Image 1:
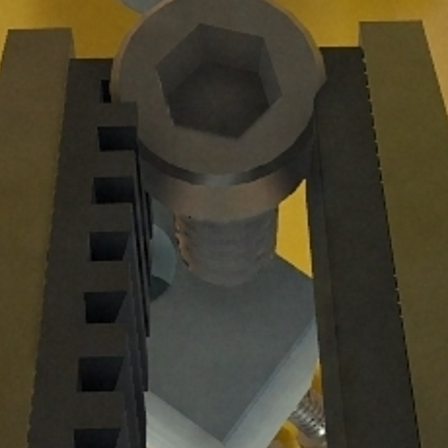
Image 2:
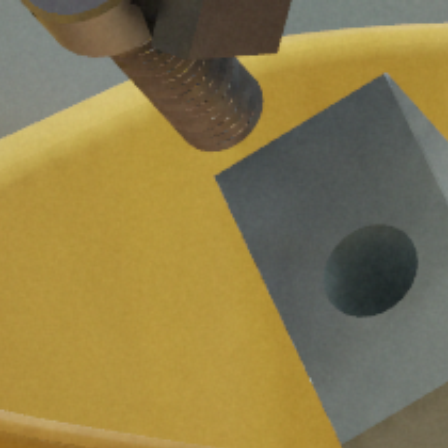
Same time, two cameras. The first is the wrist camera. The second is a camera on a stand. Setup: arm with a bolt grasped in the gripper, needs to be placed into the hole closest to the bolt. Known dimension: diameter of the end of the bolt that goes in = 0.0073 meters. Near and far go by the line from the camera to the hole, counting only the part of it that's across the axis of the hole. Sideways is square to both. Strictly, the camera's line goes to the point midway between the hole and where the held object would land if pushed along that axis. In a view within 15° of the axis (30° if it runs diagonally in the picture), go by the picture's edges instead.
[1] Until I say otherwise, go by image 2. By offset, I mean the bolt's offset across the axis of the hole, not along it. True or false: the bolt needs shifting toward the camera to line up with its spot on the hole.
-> True
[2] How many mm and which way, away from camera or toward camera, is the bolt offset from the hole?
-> 9 mm away from the camera.
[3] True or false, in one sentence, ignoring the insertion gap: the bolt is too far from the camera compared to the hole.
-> True, it is too far from the camera.
